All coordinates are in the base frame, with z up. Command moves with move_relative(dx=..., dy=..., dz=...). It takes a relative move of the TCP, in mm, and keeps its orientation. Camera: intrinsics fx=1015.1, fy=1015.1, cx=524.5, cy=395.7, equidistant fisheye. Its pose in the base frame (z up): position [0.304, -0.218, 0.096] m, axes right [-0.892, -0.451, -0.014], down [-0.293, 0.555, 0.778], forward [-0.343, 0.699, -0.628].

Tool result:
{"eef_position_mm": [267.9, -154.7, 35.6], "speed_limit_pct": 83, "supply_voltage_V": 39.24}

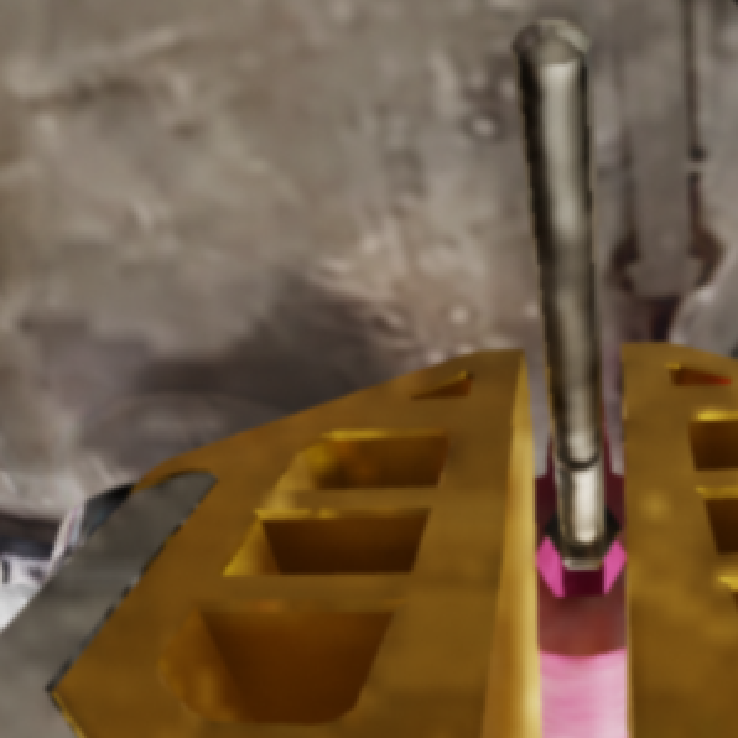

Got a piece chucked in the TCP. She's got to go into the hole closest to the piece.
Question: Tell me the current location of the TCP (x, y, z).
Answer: [267.9, -154.7, 35.6]
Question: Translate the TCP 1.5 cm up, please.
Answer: move_relative(dx=0.0, dy=0.0, dz=15.0)
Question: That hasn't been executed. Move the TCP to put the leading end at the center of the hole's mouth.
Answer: move_relative(dx=-0.9, dy=2.4, dz=0.3)
